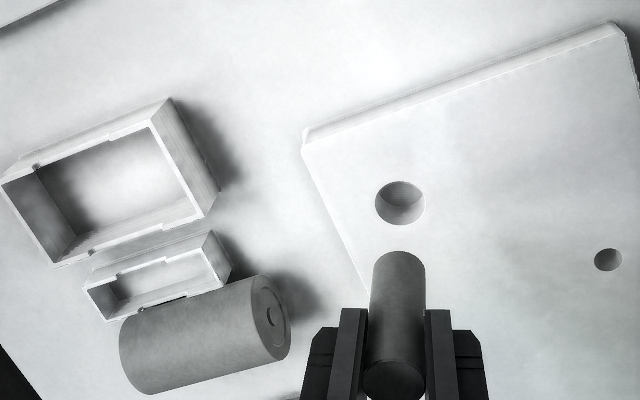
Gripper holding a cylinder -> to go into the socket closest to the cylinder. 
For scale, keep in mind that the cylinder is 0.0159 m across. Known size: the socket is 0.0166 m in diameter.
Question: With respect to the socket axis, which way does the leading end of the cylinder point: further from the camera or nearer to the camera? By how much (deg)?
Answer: 1° nearer

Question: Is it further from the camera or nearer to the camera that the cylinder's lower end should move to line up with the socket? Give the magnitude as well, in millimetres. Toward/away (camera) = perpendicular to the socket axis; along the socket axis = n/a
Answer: 7.3 mm nearer

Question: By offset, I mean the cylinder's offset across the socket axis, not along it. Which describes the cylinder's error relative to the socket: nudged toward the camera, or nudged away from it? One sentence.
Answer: It's nudged away from the camera.

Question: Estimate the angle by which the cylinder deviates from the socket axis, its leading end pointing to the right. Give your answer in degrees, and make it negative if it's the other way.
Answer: 0
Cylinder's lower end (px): (399, 272)
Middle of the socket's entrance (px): (400, 203)
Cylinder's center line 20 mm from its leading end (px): (397, 312)
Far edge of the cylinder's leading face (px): (397, 293)
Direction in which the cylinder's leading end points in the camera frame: [0.12, -0.47, 0.87]
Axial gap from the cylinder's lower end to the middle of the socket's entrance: 30.5 mm
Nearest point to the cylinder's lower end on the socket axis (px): (397, 251)
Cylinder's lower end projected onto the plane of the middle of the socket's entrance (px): (401, 222)
